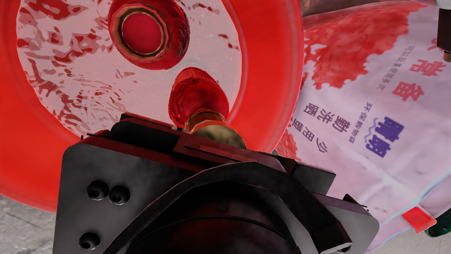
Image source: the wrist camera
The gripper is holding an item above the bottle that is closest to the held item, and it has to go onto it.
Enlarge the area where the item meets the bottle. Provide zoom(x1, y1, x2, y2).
zoom(140, 60, 270, 190)
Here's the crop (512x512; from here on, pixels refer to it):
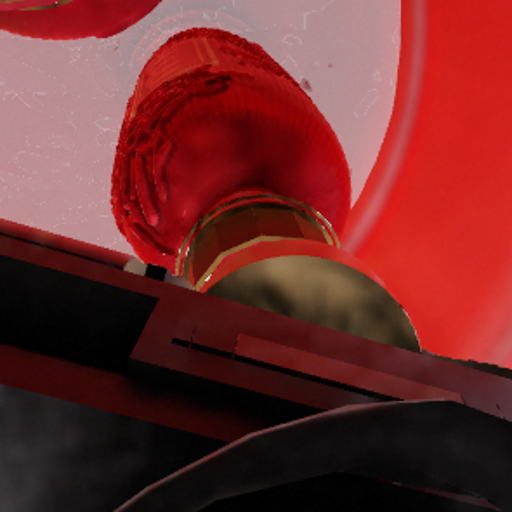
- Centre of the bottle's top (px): [271, 307]
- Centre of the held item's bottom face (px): [294, 347]
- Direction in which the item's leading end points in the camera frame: [-0.07, -0.19, 0.98]
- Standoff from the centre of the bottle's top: 35.3 mm
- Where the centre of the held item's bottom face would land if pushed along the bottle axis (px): [269, 270]
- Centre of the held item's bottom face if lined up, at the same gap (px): [296, 388]
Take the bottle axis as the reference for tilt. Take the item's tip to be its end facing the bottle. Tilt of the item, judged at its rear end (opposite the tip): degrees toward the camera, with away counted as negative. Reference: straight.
19°
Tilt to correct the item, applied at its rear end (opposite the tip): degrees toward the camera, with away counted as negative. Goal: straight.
-19°
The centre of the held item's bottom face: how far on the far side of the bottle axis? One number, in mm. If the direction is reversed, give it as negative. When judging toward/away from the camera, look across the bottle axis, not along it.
-10.6
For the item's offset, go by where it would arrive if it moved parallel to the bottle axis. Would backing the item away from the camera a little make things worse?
No
